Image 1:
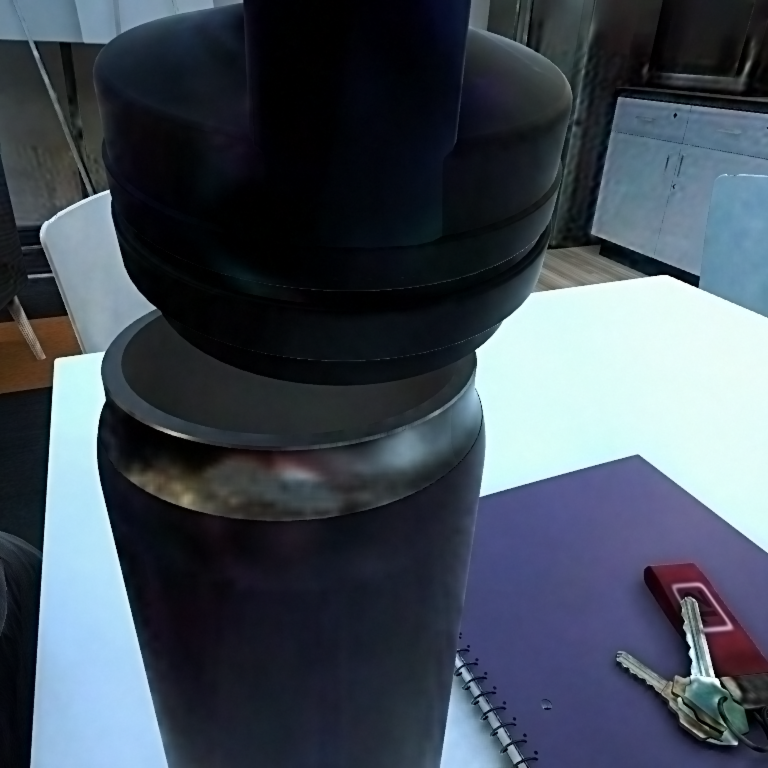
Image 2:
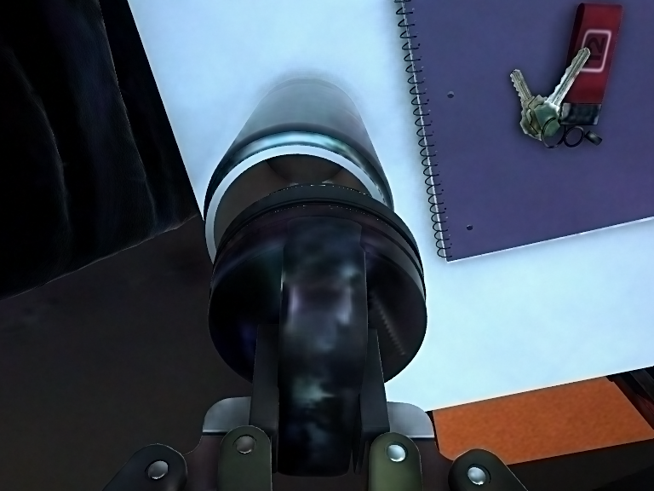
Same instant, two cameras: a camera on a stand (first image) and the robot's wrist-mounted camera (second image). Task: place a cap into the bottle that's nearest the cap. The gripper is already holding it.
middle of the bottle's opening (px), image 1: [295, 343]
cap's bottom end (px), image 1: [336, 267]
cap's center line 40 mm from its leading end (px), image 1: [340, 44]
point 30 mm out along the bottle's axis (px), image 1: [290, 201]
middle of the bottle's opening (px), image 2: [297, 236]
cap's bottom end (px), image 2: [318, 260]
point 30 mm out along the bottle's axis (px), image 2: [295, 267]
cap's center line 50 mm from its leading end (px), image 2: [317, 358]
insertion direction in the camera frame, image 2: [-0.02, -0.39, 0.92]
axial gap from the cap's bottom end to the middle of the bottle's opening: 17.7 mm
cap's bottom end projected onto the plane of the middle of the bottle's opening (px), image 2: [318, 243]
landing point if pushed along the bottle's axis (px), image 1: [336, 347]
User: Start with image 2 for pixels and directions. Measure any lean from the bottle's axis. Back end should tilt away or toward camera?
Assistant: toward
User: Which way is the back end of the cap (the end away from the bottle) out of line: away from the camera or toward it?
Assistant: Away from the camera
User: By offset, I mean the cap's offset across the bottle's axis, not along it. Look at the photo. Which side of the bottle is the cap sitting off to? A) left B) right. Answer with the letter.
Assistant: B
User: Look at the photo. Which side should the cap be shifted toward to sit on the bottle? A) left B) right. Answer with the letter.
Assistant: A
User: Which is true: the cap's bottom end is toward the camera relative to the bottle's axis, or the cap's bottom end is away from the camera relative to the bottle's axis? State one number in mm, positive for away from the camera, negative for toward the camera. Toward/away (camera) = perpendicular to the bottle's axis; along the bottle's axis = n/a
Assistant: +2.7
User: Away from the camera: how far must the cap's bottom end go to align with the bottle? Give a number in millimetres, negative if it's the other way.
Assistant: -2.7
